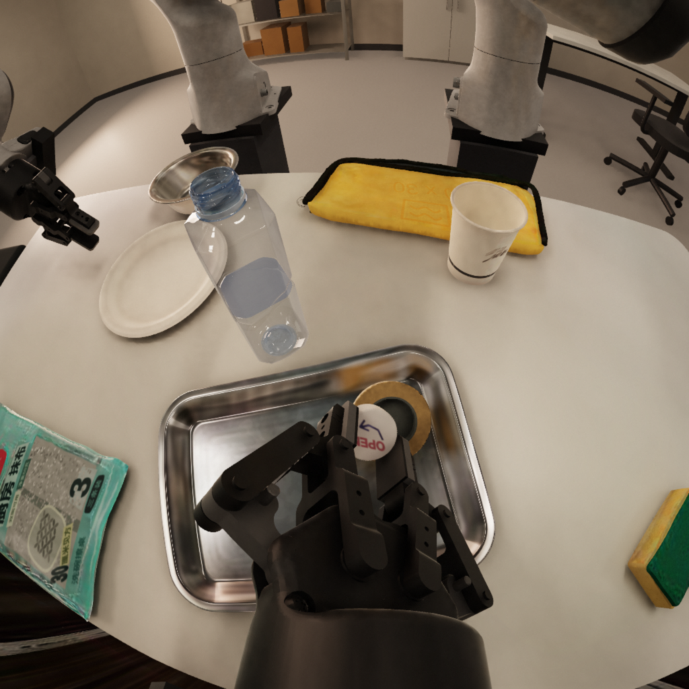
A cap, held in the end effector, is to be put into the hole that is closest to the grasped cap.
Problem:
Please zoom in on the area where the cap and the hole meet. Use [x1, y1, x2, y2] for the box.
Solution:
[270, 330, 440, 500]
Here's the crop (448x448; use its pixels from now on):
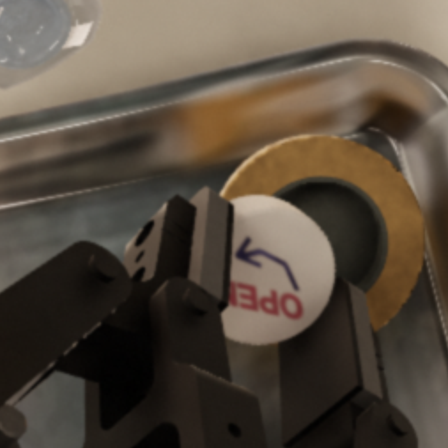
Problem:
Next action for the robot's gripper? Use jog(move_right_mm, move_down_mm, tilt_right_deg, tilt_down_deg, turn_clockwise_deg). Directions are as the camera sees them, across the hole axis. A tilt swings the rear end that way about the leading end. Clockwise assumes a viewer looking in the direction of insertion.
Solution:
jog(18.9, 1.5, -13, -6, 0)
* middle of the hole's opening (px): (319, 245)
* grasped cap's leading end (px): (251, 263)
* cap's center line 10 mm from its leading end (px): (264, 276)
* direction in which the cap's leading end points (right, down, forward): [-0.21, -0.05, 0.98]
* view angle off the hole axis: 11.1 degrees
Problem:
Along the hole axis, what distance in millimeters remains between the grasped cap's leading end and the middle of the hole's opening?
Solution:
Hard to tell from nearly end-on: about 29 to 55 mm. A look from the side would help.
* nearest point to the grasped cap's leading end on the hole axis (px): (335, 269)
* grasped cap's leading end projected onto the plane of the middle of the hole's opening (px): (246, 240)
